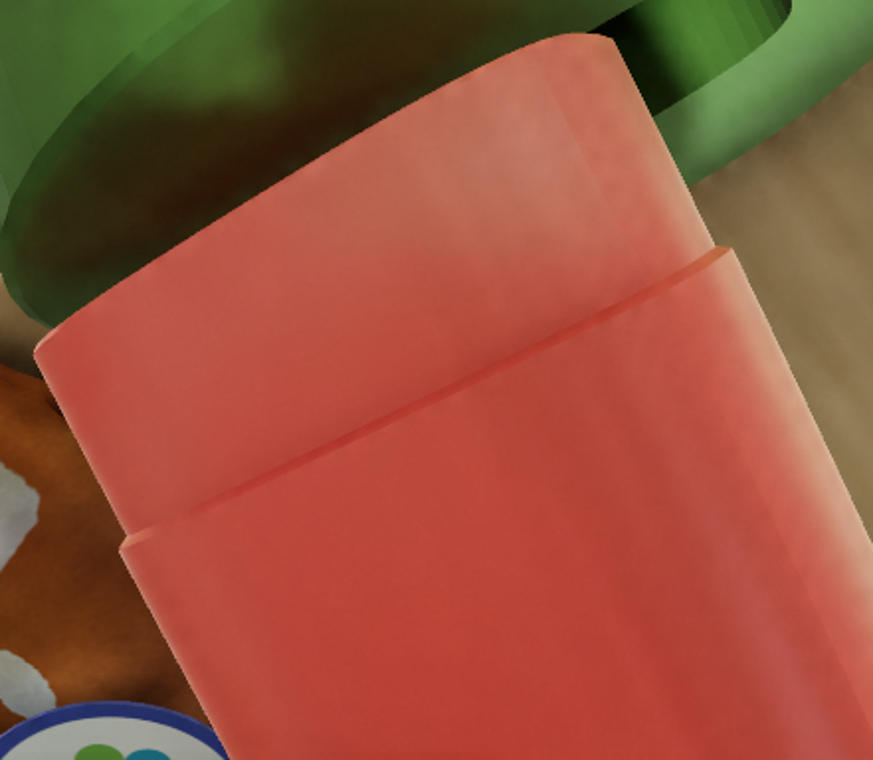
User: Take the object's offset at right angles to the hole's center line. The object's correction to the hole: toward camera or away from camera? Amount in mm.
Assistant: Away from camera, 21.4 mm.
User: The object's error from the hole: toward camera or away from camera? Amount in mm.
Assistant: Toward camera, 21.4 mm.
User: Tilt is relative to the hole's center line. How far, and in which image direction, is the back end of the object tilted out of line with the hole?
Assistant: 3° to the right
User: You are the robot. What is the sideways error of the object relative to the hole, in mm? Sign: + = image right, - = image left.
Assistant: -14.7 mm
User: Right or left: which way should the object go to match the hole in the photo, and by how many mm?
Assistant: Right, 14.7 mm
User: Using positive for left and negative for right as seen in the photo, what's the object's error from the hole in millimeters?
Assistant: +14.7 mm
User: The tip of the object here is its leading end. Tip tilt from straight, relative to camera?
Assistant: 12° toward the camera.
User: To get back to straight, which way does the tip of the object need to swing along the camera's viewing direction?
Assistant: Away from the camera
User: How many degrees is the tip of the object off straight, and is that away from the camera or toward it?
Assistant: 12°, toward the camera
